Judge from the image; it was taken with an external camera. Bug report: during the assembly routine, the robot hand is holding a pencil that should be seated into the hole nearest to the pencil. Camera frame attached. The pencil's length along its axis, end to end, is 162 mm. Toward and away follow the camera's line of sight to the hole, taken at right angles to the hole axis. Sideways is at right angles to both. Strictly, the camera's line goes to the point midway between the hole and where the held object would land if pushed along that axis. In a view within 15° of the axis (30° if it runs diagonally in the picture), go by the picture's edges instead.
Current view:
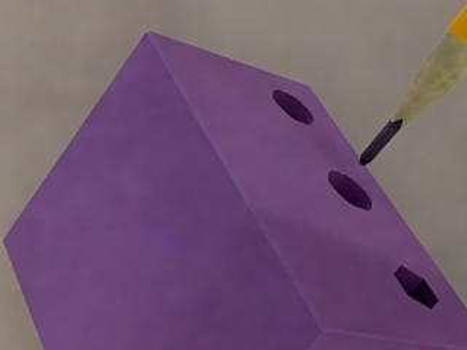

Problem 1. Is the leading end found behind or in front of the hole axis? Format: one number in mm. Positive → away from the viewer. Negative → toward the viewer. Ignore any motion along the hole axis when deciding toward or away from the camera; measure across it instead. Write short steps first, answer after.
Leading end at (361, 164), hole at (350, 190)
Gap along the axis ≈ 2.7 mm
Pushed straight in, it lands at (350, 176)
Its miss has a component of 11.3 px away from the viewer
Scale that way ≈ 2.25 px/mm
Offset = 11.3 / 2.25 = 5.0 mm
Answer: 5.0
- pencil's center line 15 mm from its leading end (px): (420, 95)
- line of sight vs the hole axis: 69 degrees
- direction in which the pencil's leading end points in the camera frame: [-0.56, 0.71, 0.43]
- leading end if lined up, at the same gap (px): (360, 178)
